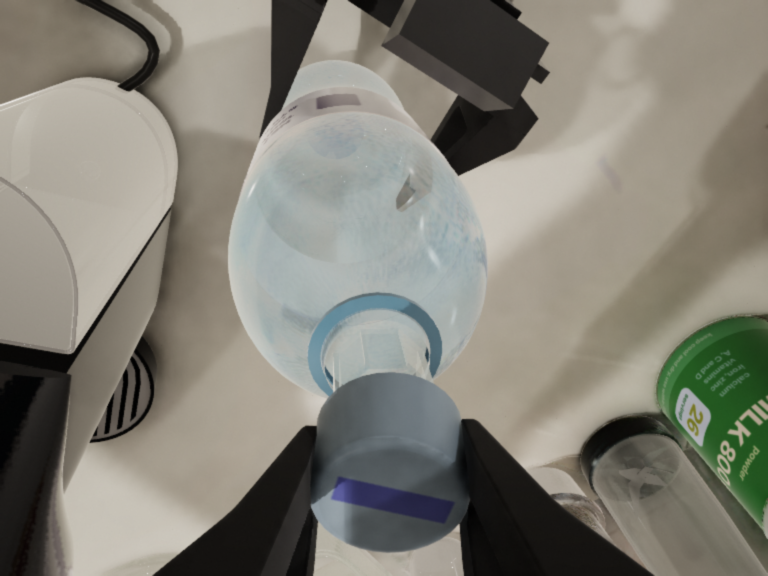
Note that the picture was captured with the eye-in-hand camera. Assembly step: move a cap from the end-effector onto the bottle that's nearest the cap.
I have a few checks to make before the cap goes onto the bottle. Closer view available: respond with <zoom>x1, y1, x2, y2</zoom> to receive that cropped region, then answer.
<zoom>270, 290, 530, 550</zoom>
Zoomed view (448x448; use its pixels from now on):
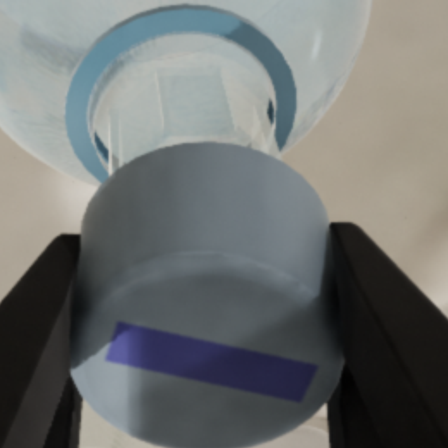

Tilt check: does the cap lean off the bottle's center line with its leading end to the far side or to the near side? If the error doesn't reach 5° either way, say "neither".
neither

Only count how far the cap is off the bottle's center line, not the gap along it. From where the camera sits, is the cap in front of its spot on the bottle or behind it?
in front

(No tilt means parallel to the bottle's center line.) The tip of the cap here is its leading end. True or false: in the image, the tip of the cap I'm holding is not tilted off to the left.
True

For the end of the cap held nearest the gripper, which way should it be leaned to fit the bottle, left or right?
right

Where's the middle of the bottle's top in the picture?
x=197, y=196

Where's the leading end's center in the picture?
x=205, y=243

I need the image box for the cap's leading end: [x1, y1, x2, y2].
[80, 142, 331, 333]

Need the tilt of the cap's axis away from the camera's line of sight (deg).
42

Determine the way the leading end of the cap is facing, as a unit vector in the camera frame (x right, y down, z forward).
[0.01, -0.47, 0.88]

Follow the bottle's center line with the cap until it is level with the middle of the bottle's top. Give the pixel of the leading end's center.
x=194, y=183

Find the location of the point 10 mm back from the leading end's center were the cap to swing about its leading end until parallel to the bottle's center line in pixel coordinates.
x=217, y=308
